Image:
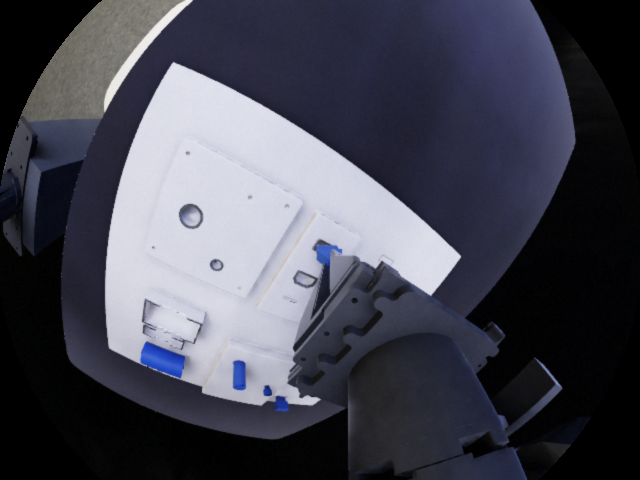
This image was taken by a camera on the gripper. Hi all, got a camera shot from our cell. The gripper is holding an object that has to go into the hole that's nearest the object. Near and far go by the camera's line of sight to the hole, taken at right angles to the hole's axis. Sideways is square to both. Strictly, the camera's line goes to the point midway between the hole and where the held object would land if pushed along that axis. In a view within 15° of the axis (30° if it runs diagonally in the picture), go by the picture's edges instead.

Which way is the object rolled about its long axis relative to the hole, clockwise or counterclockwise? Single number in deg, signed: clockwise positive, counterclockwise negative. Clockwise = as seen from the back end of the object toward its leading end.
-29
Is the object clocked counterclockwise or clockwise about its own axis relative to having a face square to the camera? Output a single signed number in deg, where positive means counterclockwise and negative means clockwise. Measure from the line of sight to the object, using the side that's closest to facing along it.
-30
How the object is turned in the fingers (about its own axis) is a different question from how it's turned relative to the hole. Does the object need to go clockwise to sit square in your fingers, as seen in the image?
Yes
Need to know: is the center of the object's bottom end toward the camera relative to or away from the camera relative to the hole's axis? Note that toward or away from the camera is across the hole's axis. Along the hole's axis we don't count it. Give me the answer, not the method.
Toward
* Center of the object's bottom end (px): (326, 248)
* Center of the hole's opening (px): (326, 249)
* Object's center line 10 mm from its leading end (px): (329, 254)
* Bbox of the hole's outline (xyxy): [314, 241, 336, 256]
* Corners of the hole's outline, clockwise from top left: (319, 241), (336, 250), (332, 256), (314, 248)
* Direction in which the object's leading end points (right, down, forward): [-0.21, -0.41, 0.89]
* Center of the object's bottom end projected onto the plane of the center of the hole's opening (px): (325, 246)
